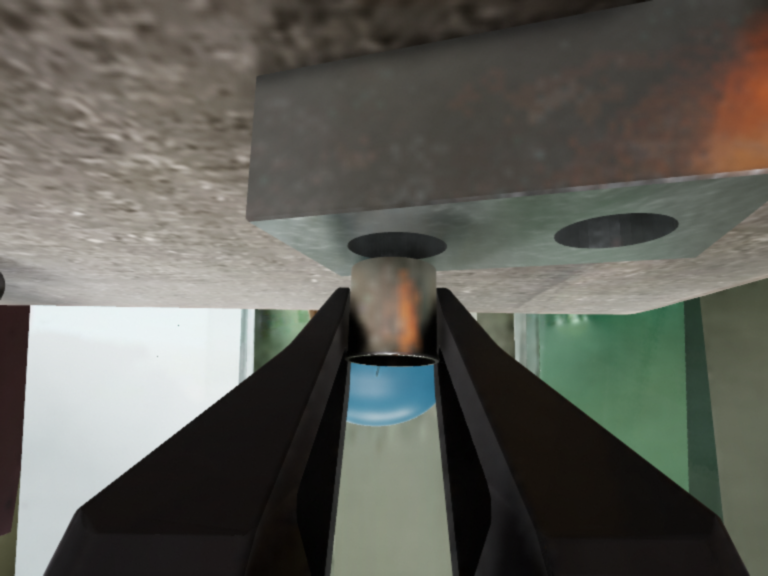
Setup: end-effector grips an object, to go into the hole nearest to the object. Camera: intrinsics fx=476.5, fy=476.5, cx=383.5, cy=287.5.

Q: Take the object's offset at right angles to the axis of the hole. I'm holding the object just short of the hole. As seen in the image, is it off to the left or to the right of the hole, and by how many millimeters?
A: To the left, 0.6 mm
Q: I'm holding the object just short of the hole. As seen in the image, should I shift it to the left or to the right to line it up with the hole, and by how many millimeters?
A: To the right, 0.6 mm
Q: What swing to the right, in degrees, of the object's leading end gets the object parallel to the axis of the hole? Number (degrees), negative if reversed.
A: 0
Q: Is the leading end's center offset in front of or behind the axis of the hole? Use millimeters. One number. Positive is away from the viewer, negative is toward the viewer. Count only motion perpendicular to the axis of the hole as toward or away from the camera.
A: +7.1
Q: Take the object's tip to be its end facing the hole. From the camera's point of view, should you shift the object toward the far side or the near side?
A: The near side
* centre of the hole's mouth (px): [397, 247]
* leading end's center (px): [393, 270]
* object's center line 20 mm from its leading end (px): [392, 359]
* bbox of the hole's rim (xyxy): [347, 231, 446, 260]
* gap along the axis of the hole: 3.3 mm
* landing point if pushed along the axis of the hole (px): [394, 256]
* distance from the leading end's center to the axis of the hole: 7.1 mm
